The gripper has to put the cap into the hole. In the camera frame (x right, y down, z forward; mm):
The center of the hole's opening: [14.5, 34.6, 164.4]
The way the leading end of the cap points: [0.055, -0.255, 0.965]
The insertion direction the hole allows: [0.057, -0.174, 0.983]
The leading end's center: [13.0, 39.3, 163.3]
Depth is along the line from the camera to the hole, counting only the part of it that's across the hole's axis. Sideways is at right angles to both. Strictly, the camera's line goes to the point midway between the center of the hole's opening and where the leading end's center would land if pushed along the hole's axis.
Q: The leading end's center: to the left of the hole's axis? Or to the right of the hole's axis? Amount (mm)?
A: 1.7 mm left
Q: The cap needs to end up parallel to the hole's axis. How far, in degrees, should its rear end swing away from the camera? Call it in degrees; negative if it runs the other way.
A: -5
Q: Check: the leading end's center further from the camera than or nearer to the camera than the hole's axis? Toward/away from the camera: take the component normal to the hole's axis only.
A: Further
